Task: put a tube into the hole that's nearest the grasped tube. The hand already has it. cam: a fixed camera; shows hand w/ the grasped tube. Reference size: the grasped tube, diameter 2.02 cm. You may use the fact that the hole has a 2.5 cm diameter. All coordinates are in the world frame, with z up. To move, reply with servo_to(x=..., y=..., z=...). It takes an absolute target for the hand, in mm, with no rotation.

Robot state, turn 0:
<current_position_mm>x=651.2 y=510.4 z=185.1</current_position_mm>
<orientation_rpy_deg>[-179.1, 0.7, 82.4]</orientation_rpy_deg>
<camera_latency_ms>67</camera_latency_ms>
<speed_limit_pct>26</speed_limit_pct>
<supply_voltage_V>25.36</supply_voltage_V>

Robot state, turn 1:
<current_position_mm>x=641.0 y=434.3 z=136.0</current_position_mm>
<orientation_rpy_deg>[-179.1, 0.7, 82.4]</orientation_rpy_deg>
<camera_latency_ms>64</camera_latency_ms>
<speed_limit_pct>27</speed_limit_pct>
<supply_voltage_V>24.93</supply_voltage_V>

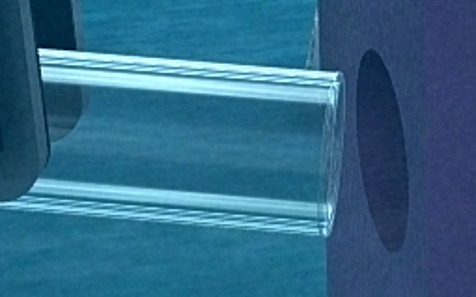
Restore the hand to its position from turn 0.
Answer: servo_to(x=651.2, y=510.4, z=185.1)
